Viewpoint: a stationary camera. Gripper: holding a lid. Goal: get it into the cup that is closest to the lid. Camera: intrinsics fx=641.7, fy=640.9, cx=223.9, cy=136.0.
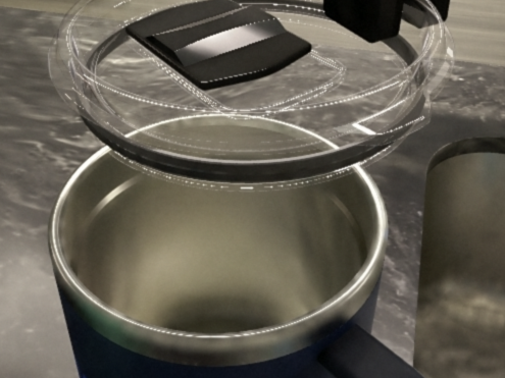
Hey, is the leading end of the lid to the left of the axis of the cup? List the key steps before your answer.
Bottom at (249, 86), cup at (217, 203)
Gap along the axis ≈ 33.7 mm
Pushed straight in, it lands at (248, 193)
Its miss has a component of 31.0 px to the right
Scale that way ≈ 3.71 px/mm
Offset = 31.0 / 3.71 = 8.4 mm
=> No
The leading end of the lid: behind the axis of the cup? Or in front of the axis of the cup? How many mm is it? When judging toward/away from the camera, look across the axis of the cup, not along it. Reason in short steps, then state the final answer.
Bottom at (249, 86), cup at (217, 203)
Gap along the axis ≈ 33.7 mm
Pushed straight in, it lands at (248, 193)
Its miss has a component of 9.7 px away from the viewer
Scale that way ≈ 2.44 px/mm
Offset = 9.7 / 2.44 = 4.0 mm
=> Behind, 4.0 mm
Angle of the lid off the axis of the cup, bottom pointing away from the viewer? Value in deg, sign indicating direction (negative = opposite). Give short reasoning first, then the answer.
If it were straight, the lid would be seen about 59° from end-on
It's seen about 60° from end-on
Its tail end leans 60 - 59 = 1° away from the viewer, so its bottom points toward the viewer
=> -1
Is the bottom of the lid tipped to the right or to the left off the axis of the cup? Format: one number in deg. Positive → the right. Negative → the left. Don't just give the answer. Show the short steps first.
Bottom at (249, 86)
10 mm back along its center line: (248, 49)
If it were straight, that would be at (249, 50)
The difference has a component of 0.8 px to the left
At about 4.3 px/mm, that's 0.8 / 4.3 = 0.2 mm
Its tail end leans asin(0.2 / 10) = 1° that way, so its bottom points to the right
=> 1
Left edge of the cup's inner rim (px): (61, 204)
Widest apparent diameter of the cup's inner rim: 317 px
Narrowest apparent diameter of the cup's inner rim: 215 px
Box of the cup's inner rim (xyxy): [59, 117, 376, 332]
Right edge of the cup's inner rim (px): (374, 201)
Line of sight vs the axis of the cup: 49°
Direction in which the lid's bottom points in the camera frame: [0.04, 0.82, 0.57]
